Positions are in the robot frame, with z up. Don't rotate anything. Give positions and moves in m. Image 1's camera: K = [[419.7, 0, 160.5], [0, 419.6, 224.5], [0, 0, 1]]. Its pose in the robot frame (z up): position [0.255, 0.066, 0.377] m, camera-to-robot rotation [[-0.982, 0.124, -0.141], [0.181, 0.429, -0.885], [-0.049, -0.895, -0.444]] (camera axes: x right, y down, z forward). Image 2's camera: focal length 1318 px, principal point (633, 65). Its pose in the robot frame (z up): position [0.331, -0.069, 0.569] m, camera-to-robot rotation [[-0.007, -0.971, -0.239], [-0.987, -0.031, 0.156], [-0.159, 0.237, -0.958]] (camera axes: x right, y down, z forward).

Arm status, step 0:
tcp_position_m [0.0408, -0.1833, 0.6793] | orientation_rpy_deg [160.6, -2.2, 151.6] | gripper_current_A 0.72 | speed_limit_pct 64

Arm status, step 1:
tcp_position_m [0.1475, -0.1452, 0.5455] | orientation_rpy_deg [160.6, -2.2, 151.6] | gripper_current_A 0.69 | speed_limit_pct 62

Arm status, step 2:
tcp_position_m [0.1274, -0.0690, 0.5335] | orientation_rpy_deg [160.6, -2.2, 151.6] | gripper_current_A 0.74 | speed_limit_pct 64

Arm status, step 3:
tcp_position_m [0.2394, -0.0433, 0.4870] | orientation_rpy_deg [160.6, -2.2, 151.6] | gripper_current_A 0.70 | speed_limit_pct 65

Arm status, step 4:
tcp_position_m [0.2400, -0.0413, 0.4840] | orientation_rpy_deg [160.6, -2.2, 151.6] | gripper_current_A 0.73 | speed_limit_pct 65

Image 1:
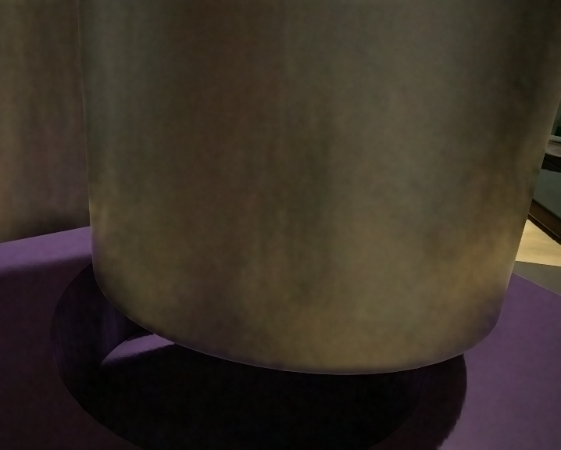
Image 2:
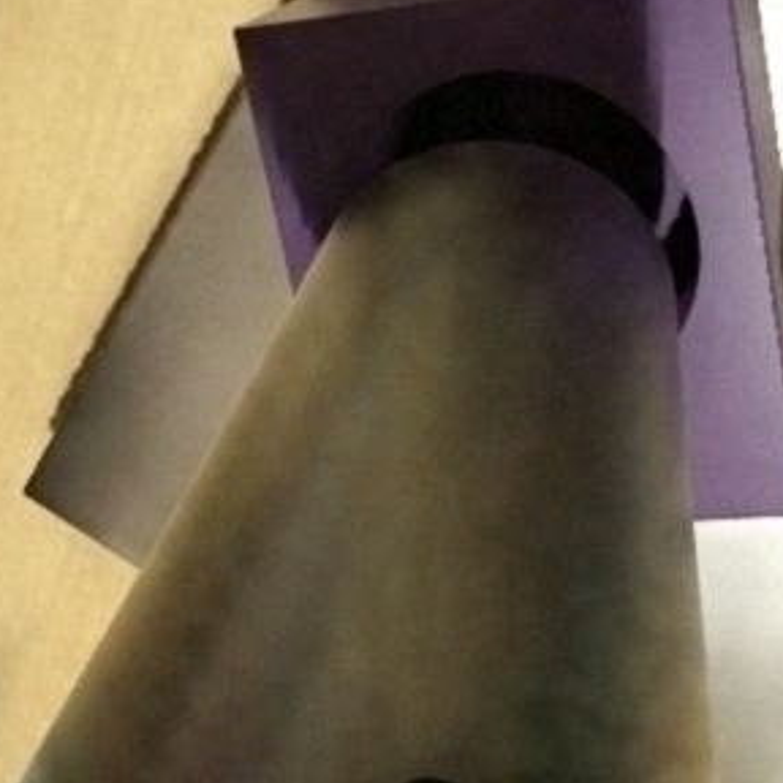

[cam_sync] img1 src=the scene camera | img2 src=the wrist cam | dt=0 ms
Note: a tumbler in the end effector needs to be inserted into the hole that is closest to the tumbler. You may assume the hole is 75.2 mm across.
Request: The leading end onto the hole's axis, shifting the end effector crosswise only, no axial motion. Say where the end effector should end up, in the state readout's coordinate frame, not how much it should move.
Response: [0.2484, -0.0439, 0.4840]
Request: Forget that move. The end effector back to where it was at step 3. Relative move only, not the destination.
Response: [-0.0006, -0.0020, 0.0030]
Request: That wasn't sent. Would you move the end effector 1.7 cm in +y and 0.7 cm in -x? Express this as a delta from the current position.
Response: [-0.0070, 0.0170, 0.0000]
